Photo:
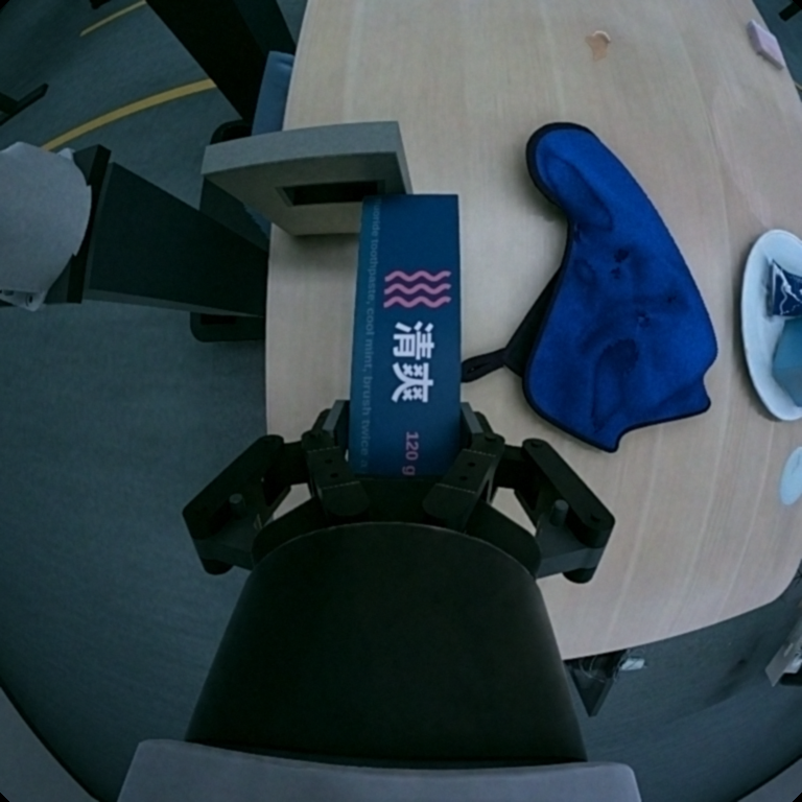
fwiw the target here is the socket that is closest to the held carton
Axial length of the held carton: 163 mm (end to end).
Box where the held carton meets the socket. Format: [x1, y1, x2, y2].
[150, 50, 580, 480]
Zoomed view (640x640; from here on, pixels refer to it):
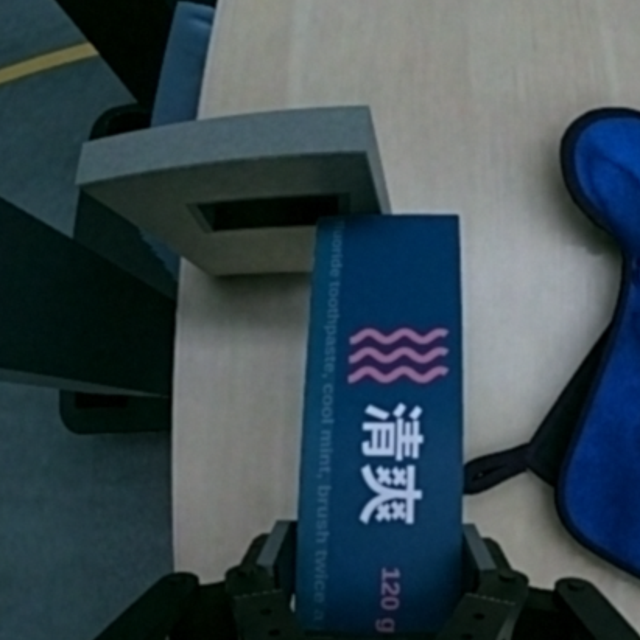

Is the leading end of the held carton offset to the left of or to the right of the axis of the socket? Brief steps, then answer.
Leading end at (384, 233), socket at (269, 213)
Gap along the axis ≈ 4.5 mm
Pushed straight in, it lands at (385, 223)
Its miss has a component of 116.7 px to the right
Scale that way ≈ 2.62 px/mm
Offset = 116.7 / 2.62 = 44.5 mm
Answer: Right

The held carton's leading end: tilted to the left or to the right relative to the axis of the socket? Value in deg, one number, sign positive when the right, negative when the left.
1

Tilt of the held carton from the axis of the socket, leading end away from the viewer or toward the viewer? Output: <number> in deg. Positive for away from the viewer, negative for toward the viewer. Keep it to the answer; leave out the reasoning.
13

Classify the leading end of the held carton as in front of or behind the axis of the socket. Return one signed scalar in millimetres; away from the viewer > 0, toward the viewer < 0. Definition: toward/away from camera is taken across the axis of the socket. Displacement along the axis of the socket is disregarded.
3.8

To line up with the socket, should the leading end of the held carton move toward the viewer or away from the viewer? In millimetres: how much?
3.8 mm toward

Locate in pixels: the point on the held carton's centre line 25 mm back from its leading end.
(382, 288)

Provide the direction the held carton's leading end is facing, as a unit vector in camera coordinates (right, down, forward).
[0.04, -0.99, 0.10]

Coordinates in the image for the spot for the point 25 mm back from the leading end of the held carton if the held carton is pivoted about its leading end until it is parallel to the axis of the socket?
(381, 293)
